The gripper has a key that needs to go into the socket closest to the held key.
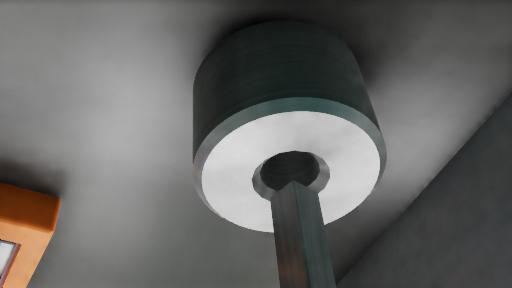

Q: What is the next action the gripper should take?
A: It's lined up and straight, so push it straight in.
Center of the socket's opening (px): (291, 178)
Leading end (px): (293, 194)
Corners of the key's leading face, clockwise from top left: (267, 197), (292, 177), (319, 191), (294, 210)
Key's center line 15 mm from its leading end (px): (302, 253)
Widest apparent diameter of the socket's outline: 73 px
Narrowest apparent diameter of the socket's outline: 48 px
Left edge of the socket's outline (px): (254, 184)
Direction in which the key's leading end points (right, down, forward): [-0.07, -0.71, 0.70]
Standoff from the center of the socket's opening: 5.0 mm
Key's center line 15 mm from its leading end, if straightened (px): (303, 252)
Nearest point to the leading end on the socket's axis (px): (293, 195)
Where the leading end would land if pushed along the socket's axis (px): (290, 177)
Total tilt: 1°
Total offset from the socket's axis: 0.2 mm
